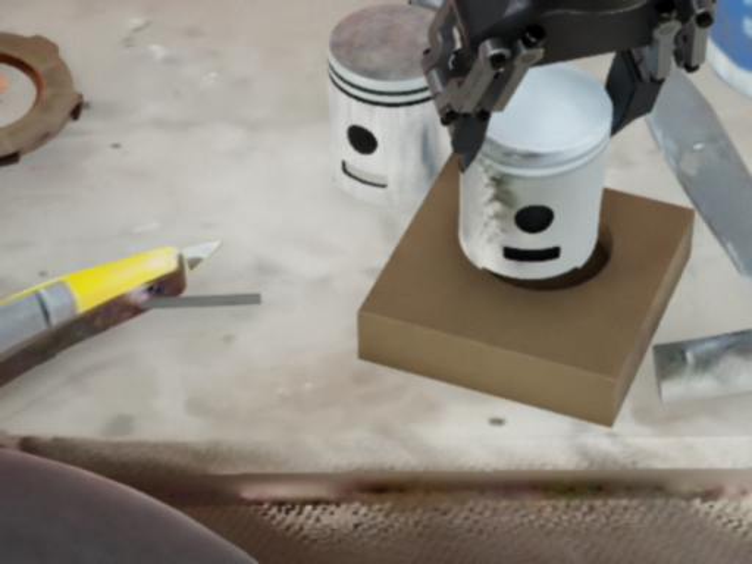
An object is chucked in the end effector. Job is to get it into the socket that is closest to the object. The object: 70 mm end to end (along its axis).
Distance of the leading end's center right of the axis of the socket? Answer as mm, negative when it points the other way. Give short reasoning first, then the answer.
Leading end at [527, 235], socket at [543, 242]
Gap along the axis ≈ 9.5 mm
Pushed straight in, it lands at [526, 252]
Its miss has a component of 16.2 px left
Scale that way ≈ 2.46 px/mm
Offset = 16.2 / 2.46 = 6.6 mm
=> -6.6
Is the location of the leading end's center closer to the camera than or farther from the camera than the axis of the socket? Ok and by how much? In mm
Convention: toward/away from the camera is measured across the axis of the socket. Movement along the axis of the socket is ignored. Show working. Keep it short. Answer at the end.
Leading end at [527, 235], socket at [543, 242]
Gap along the axis ≈ 9.5 mm
Pushed straight in, it lands at [526, 252]
Its miss has a component of 11.3 px closer to the camera
Scale that way ≈ 1.64 px/mm
Offset = 11.3 / 1.64 = 6.9 mm
=> closer, 6.9 mm
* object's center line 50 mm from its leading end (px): [534, 140]
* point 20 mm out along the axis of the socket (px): [545, 205]
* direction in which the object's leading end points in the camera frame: [-0.01, 0.73, 0.69]
